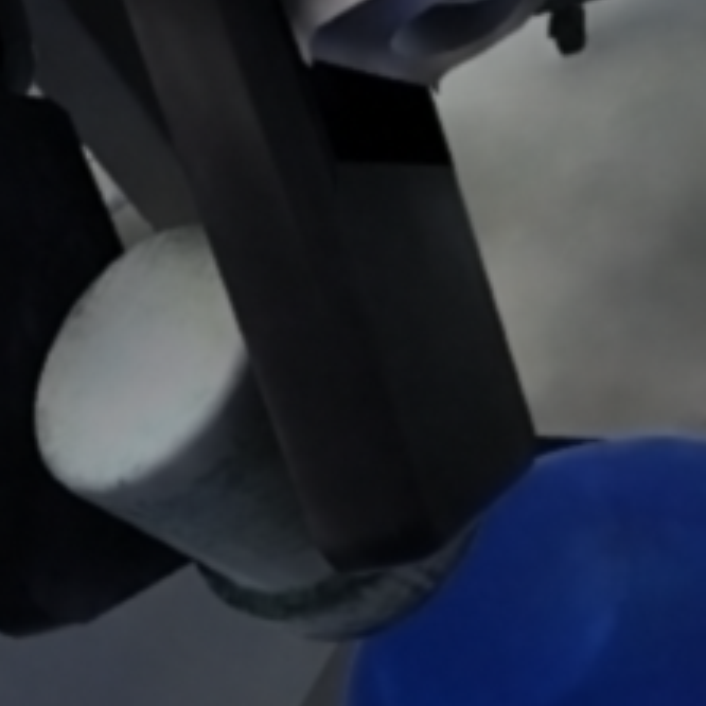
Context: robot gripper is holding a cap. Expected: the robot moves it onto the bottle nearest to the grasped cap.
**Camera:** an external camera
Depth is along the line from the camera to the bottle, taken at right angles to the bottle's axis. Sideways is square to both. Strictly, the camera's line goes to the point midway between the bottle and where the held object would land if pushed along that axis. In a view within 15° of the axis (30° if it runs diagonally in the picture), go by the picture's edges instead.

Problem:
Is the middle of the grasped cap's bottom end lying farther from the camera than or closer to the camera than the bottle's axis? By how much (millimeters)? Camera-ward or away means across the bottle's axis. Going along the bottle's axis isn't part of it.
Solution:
farther, 5.4 mm

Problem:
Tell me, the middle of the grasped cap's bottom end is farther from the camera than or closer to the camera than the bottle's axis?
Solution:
farther

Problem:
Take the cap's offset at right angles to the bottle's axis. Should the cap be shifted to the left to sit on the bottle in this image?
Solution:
No

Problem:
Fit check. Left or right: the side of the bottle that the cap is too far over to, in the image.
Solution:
Left

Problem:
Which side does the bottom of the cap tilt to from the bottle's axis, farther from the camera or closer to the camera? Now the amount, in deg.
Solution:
farther, 14°

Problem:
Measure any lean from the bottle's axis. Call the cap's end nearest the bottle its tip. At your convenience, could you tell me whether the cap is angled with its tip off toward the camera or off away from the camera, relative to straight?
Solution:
Away

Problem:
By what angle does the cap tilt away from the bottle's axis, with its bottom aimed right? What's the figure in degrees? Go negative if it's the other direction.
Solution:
11

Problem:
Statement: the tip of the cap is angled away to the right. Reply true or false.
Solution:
true
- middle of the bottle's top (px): (506, 534)
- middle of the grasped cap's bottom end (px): (361, 494)
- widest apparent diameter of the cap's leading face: 308 px
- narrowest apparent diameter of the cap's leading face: 227 px
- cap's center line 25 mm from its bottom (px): (135, 348)
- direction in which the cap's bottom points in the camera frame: [0.49, 0.37, 0.79]
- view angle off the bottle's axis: 48°
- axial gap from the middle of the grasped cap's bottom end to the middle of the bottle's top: 8.6 mm
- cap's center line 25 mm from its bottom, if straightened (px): (167, 258)
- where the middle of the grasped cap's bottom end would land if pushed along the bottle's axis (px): (411, 555)
